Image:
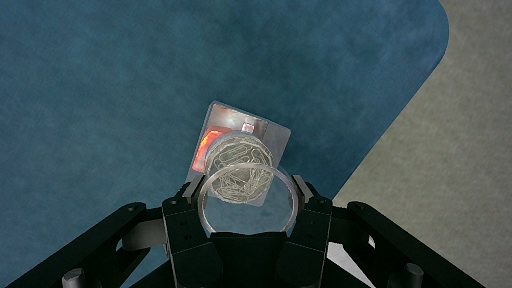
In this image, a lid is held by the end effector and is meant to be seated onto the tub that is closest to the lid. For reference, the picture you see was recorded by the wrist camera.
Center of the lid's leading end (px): [248, 197]
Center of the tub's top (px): [241, 173]
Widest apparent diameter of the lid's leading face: 93 px
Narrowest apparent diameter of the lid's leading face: 78 px
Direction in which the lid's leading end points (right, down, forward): [-0.03, -0.35, 0.94]
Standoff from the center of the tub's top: 35.7 mm
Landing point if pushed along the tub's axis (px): [241, 176]
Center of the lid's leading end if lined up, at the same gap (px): [248, 193]
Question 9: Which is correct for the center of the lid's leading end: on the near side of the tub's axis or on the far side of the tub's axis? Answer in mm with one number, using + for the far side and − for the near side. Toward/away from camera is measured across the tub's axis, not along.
+2.8
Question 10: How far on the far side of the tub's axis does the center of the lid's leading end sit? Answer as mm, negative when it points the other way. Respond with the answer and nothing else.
+2.8
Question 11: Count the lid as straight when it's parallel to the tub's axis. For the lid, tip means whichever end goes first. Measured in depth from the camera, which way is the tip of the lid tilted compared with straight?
Toward the camera
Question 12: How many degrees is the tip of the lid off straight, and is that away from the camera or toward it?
4°, toward the camera
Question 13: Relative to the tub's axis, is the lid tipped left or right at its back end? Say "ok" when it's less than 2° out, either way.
Left
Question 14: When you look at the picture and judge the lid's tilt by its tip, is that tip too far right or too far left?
The tip is too far right.
